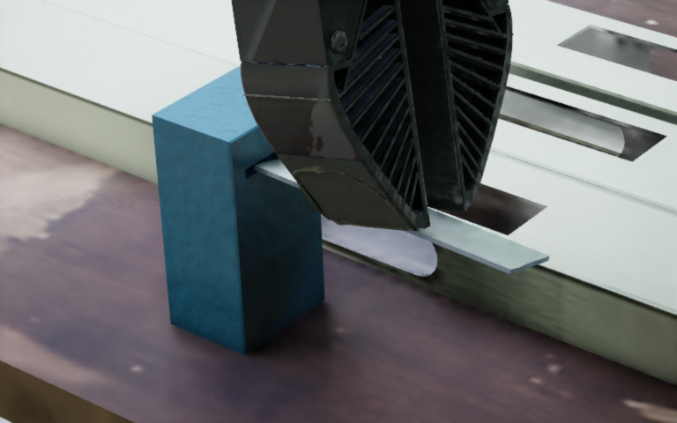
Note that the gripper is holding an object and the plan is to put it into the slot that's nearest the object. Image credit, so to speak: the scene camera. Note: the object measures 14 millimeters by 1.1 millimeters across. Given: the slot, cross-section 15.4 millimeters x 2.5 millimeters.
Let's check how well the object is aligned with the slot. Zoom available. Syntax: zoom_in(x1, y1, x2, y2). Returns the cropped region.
zoom_in(230, 120, 330, 220)
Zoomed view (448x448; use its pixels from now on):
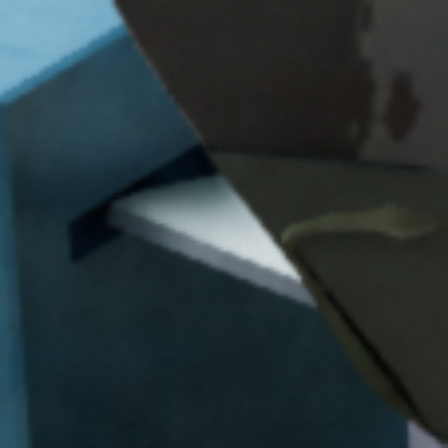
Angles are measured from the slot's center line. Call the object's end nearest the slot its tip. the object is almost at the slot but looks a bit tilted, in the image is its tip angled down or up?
its tip is angled up.
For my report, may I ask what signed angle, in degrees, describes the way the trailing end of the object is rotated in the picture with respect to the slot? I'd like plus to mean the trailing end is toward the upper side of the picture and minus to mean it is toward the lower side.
-1.8°
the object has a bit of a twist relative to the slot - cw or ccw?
cw
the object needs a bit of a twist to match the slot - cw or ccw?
ccw
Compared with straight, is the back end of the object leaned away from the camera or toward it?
Toward the camera
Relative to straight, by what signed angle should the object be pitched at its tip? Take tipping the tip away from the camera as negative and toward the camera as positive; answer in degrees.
+3.7°
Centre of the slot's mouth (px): x=166, y=185
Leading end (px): x=195, y=188
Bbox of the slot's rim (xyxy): [68, 106, 261, 265]
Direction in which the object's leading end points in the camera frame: [-0.74, -0.30, 0.60]
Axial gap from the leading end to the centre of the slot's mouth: 2 mm
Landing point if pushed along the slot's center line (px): x=165, y=177
